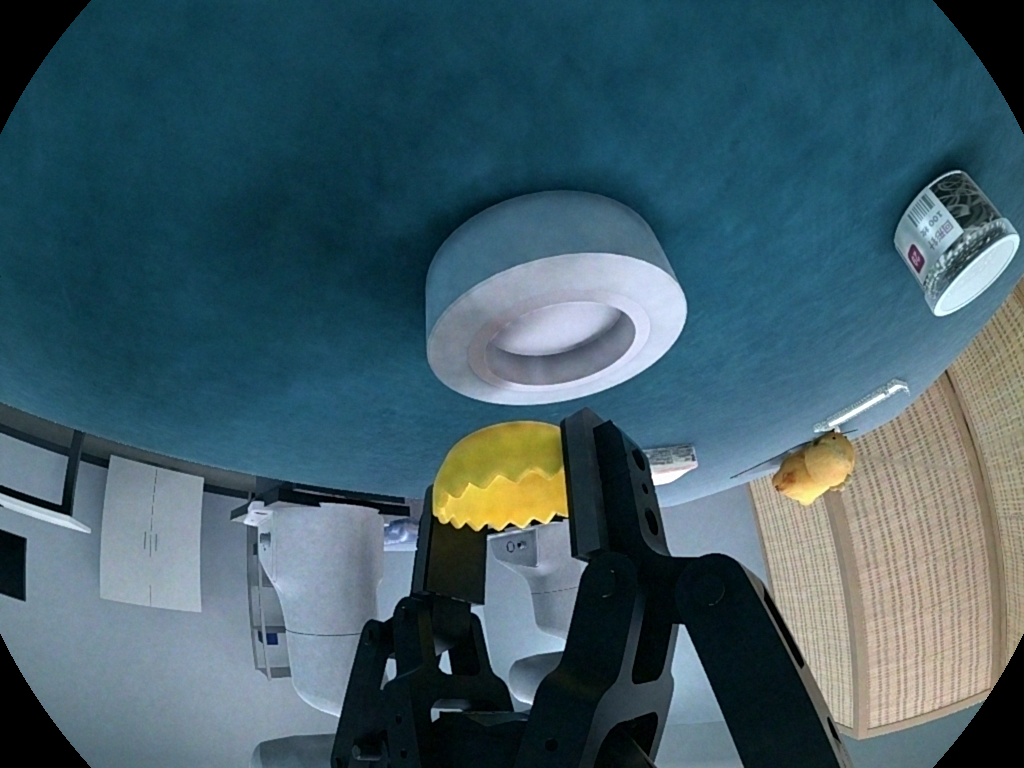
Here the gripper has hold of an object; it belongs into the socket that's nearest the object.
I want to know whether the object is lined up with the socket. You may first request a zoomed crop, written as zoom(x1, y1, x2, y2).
zoom(330, 240, 750, 660)
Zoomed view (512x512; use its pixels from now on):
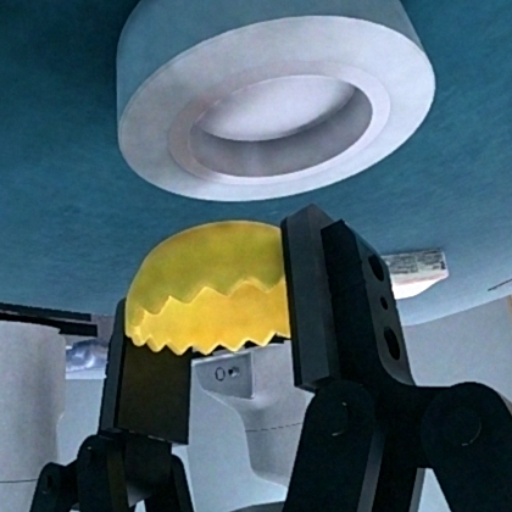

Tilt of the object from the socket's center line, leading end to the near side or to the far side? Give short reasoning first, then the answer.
If it were straight, the object would be seen about 72° from end-on
It's seen about 64° from end-on
Its rear end leans 72 - 64 = 8° to the near side, so its leading end points to the far side
Answer: far side

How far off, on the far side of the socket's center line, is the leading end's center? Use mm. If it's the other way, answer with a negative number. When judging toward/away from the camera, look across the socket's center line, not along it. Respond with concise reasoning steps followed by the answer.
Leading end at (219, 247), socket at (282, 134)
Gap along the axis ≈ 23.5 mm
Pushed straight in, it lands at (207, 163)
Its miss has a component of 15.3 px to the far side
Scale that way ≈ 1.91 px/mm
Offset = 15.3 / 1.91 = 8.0 mm
Answer: 8.0

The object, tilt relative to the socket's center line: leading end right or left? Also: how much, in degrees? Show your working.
Leading end at (219, 247)
20 mm back along its center line: (231, 326)
If it were straight, that would be at (231, 328)
The difference has a component of 1.9 px right
At about 4.37 px/mm, that's 1.9 / 4.37 = 0.4 mm
Its rear end leans asin(0.4 / 20) = 1° that way, so its leading end points left
Answer: left, 1°

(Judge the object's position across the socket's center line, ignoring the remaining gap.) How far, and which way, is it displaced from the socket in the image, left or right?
20.1 mm left

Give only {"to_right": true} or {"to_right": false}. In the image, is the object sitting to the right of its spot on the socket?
{"to_right": false}
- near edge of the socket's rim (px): (279, 77)
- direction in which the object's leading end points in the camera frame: [-0.14, -0.81, 0.56]
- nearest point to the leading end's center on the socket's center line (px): (301, 222)
